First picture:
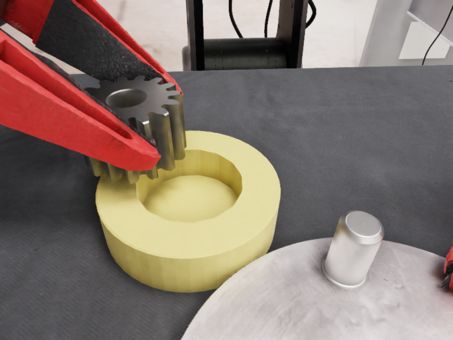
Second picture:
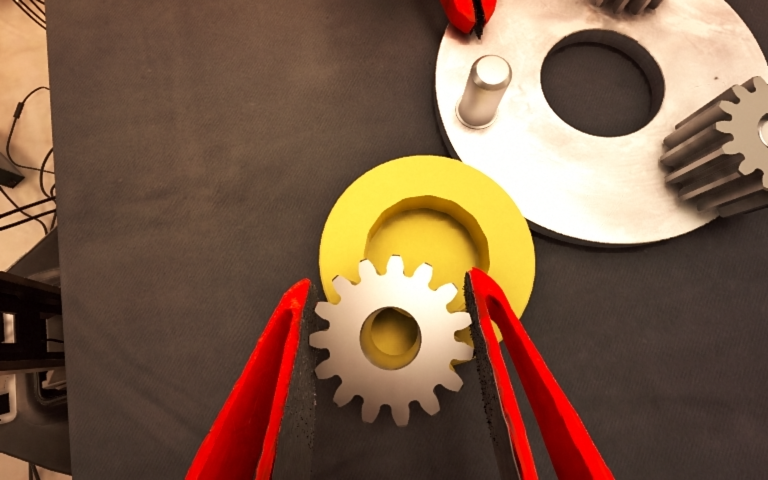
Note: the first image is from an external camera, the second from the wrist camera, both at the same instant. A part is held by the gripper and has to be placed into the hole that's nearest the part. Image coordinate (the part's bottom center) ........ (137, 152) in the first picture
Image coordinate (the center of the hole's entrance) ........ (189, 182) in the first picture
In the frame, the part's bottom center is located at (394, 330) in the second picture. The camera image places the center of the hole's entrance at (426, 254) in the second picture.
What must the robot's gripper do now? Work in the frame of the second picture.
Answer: Tilt the part's rear end 2.5° right and 2.6° up in the image, pivoting on its bottom. Move the part 11 mm right and 25 mm up in the image. Then push it straight in.

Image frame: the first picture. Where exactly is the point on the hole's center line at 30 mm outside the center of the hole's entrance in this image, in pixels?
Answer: (186, 119)

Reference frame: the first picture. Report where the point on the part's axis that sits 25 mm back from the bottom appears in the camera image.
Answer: (127, 99)

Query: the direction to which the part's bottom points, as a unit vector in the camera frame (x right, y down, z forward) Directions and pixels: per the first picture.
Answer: [0.01, 0.79, 0.62]

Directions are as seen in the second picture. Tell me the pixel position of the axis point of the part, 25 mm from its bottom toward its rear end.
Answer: (390, 337)

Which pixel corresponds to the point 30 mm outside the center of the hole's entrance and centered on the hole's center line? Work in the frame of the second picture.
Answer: (436, 235)

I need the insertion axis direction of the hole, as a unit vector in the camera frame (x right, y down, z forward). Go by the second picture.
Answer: [0.02, 0.21, 0.98]

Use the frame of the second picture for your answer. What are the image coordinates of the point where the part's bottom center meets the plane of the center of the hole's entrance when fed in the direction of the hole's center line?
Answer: (394, 330)

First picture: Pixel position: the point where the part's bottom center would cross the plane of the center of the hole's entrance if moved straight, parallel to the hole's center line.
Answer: (138, 158)

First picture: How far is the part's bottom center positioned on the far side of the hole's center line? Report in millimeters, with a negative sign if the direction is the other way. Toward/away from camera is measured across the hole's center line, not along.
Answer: +19

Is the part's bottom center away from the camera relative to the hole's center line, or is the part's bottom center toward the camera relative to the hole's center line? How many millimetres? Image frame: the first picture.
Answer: Away, 19 mm
